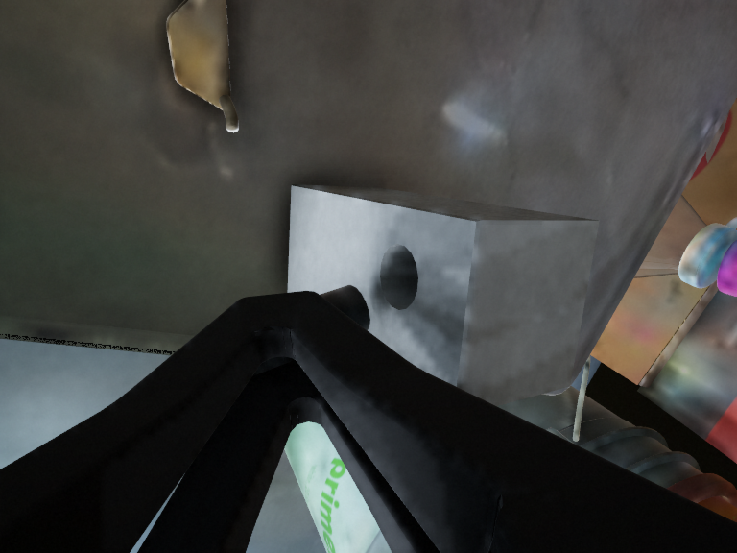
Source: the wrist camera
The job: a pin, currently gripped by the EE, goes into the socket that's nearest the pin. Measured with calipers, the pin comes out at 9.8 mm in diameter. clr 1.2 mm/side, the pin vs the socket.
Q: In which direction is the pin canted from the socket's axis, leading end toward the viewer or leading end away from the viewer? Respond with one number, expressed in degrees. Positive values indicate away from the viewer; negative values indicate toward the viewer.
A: -6
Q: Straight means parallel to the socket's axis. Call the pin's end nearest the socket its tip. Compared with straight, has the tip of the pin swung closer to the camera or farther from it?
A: closer
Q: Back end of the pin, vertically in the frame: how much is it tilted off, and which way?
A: 13°, down
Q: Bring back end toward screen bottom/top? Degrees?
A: Toward screen top, 13°
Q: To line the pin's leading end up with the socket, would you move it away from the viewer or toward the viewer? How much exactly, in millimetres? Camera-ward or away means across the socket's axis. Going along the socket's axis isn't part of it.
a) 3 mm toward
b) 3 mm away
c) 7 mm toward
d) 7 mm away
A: c
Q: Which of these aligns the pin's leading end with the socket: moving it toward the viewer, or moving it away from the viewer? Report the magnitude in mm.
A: toward, 7 mm
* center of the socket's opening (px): (398, 277)
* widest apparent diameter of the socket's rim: 65 px
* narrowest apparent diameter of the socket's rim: 37 px
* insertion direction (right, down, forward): [0.85, -0.06, 0.52]
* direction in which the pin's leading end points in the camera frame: [0.86, -0.28, 0.43]
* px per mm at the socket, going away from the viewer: 3.0
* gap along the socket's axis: 5 mm
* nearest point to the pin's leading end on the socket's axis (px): (376, 278)
